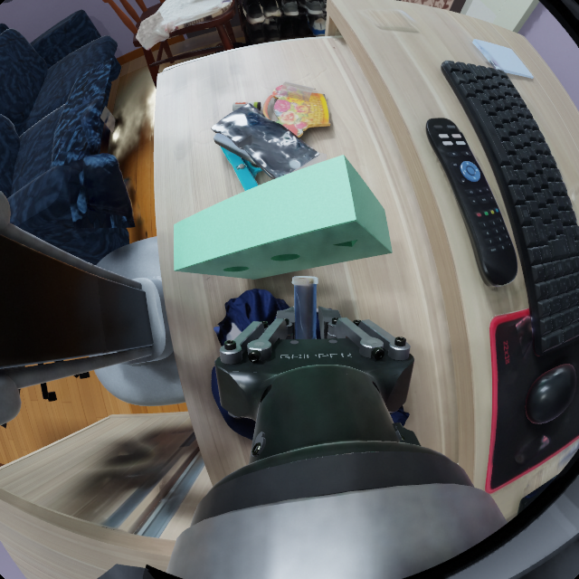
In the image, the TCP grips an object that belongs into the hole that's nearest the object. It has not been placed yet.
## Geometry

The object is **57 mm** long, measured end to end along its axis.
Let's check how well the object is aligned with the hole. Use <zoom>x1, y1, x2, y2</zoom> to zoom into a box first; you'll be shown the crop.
<zoom>220, 210, 370, 360</zoom>
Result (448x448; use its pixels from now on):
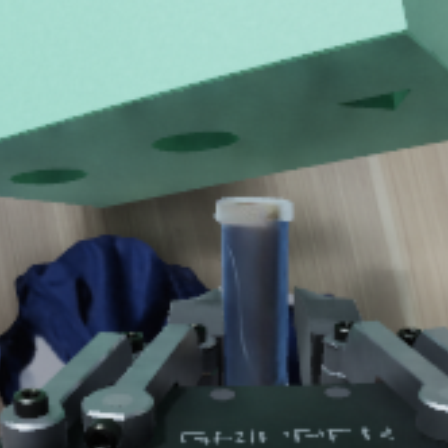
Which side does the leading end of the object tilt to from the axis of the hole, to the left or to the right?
Right
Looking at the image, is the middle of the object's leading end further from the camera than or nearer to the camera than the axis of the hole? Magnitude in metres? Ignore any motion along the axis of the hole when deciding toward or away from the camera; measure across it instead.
Can't tell exactly from this view: probably between 0.008 m nearer and 0.006 m further. I'd look again from closer, or from another side.
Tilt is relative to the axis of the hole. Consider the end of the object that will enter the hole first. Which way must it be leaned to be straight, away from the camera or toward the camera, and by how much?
Away from the camera, 12°
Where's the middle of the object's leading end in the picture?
(253, 199)
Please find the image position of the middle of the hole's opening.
(195, 142)
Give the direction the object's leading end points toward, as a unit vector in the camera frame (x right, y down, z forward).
[0.01, -0.99, -0.11]
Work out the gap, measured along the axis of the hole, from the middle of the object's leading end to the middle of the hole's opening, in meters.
0.016
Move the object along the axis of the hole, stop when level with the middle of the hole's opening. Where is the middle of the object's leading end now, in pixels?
(247, 140)
